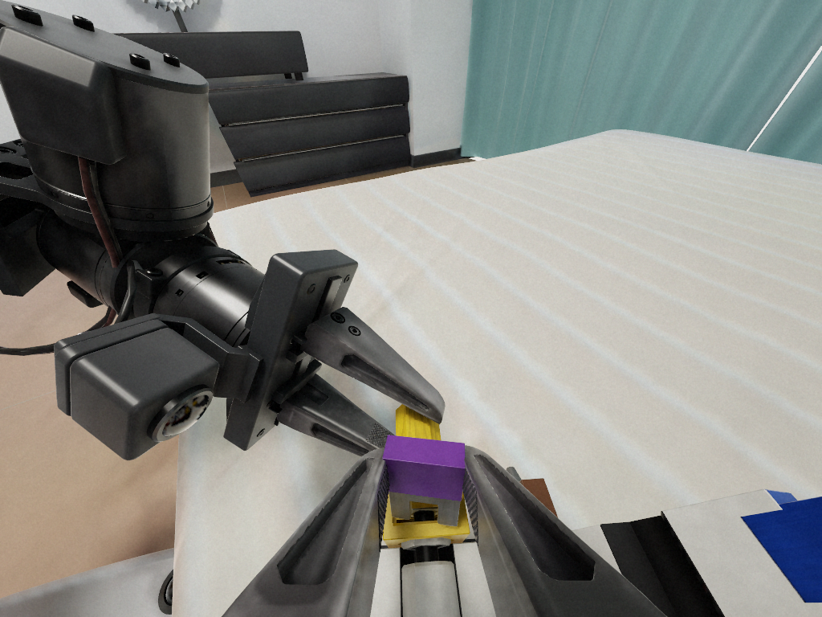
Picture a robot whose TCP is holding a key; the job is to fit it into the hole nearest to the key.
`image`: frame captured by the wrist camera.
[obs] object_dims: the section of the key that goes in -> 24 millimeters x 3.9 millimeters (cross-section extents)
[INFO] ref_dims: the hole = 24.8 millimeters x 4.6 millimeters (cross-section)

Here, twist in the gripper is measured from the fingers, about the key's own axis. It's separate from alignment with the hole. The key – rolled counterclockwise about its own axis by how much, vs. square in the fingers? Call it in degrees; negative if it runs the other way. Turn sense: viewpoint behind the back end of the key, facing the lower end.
-8

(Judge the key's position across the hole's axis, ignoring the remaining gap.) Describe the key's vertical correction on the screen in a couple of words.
Move it up

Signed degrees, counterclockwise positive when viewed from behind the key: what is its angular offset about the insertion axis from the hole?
-10

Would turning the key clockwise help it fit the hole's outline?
No.

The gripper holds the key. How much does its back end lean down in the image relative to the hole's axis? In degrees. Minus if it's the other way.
-14

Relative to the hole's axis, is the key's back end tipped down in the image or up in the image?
Up
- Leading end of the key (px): (424, 519)
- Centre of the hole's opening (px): (424, 512)
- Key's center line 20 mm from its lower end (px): (424, 490)
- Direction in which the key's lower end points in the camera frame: [0.02, 0.87, 0.49]

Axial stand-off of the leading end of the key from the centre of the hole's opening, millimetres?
Hard to tell from nearly end-on: about 0 to 5 mm. A side view would settle it.
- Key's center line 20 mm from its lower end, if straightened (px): (425, 508)
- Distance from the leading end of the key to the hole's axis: 2.2 mm
